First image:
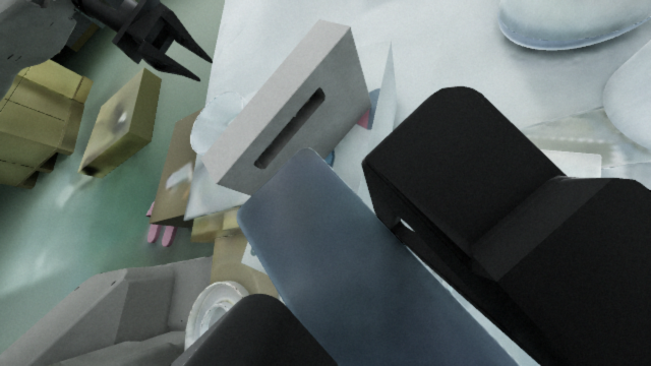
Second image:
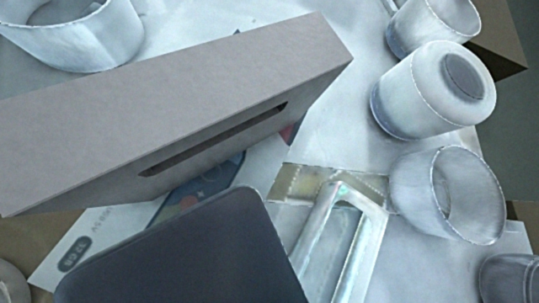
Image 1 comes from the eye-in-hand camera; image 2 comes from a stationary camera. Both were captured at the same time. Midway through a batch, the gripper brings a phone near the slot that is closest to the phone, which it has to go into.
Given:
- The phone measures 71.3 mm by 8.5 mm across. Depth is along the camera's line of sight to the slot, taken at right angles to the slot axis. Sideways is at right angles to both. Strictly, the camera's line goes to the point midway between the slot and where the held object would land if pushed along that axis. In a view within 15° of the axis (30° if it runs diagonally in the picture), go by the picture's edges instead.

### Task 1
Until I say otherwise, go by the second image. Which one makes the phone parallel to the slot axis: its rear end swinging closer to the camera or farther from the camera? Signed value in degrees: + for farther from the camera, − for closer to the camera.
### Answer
-9

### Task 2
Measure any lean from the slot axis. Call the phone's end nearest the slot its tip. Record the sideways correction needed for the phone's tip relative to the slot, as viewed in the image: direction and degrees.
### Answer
Left, 4°

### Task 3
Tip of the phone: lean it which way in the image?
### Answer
Left

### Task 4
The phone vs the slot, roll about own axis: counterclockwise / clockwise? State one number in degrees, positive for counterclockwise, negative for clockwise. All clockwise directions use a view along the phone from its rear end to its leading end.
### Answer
0

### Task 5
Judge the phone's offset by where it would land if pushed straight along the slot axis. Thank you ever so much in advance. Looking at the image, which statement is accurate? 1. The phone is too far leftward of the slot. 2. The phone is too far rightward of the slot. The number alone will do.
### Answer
1

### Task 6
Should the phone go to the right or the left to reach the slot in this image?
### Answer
The right
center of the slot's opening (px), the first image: (290, 130)
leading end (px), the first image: (271, 180)
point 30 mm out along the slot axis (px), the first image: (314, 150)
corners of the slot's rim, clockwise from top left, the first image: (320, 85), (326, 97), (263, 170), (252, 164)
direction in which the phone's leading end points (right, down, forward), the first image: [-0.62, -0.69, 0.36]
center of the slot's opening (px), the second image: (225, 135)
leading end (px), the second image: (169, 218)
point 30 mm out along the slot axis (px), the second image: (257, 189)
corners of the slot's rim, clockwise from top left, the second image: (134, 175), (289, 99), (282, 110), (150, 177)
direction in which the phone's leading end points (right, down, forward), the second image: [-0.41, -0.91, -0.02]
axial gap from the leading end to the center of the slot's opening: 21 mm
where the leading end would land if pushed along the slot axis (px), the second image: (145, 173)
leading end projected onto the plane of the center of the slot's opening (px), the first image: (257, 164)

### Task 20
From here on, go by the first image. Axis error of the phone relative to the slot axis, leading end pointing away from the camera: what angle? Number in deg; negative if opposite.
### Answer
-9

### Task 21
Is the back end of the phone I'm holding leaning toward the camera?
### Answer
No.
